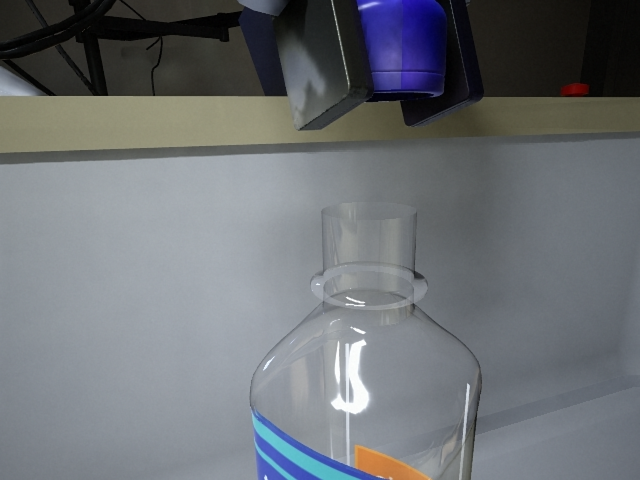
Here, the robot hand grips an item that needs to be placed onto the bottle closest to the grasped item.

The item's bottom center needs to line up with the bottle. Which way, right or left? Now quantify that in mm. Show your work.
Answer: Bottom at [378, 97], bottle at [368, 274]
Gap along the axis ≈ 46.8 mm
Pushed straight on, it lands at [375, 276]
Its miss has a component of 7.8 px right
Scale that way ≈ 3.6 px/mm
Offset = 7.8 / 3.6 = 2.2 mm
Answer: 2.2 mm left
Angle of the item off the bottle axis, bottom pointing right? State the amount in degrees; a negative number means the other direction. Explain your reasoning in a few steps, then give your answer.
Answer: Bottom at [378, 97]
10 mm back along its center line: [378, 53]
If it were straight, that would be at [378, 53]
The difference has a component of 0.1 px left
At about 4.24 px/mm, that's 0.1 / 4.24 = 0.0 mm
Its top leans asin(0.0 / 10) = 0° that way
Answer: 0
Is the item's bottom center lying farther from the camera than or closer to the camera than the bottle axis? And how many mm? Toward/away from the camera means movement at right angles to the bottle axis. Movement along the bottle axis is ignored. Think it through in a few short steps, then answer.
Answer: Bottom at [378, 97], bottle at [368, 274]
Gap along the axis ≈ 46.8 mm
Pushed straight on, it lands at [375, 276]
Its miss has a component of 1.6 px closer to the camera
Scale that way ≈ 1.27 px/mm
Offset = 1.6 / 1.27 = 1.3 mm
Answer: 1.3 mm closer
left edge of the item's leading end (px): [316, 100]
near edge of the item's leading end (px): [378, 91]
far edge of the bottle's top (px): [368, 258]
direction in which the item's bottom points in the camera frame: [0.03, 0.96, 0.27]
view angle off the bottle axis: 69°
